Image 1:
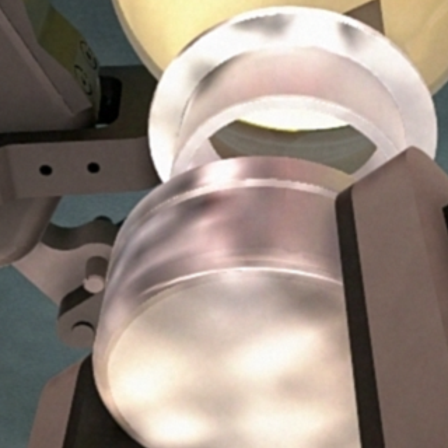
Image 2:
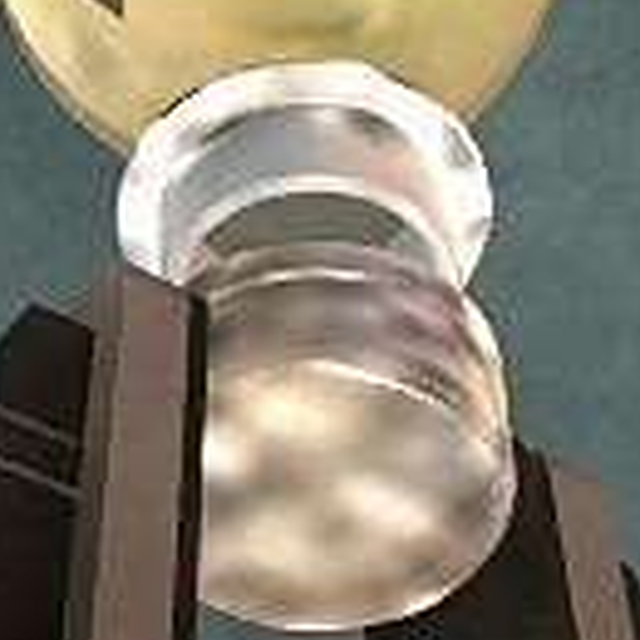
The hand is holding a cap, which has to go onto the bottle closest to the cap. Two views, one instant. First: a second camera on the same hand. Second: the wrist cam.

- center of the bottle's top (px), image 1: [290, 202]
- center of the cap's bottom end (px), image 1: [268, 280]
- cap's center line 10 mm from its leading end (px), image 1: [263, 364]
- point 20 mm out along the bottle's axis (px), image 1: [285, 347]
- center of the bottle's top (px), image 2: [310, 302]
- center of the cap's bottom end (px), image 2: [314, 385]
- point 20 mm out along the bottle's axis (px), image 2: [329, 480]
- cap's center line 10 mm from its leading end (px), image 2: [320, 482]
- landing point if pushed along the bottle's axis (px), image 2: [304, 285]
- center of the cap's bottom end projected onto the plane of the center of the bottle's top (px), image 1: [272, 202]
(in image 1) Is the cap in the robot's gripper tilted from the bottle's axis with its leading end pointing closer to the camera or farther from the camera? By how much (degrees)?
closer, 1.4°
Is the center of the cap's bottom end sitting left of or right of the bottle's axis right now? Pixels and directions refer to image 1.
left
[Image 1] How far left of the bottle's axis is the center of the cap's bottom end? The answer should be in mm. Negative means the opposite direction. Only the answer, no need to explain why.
+1.8
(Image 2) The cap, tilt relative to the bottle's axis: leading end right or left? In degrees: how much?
right, 1.4°
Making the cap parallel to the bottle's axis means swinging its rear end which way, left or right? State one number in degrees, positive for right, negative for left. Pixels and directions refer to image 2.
+1.4
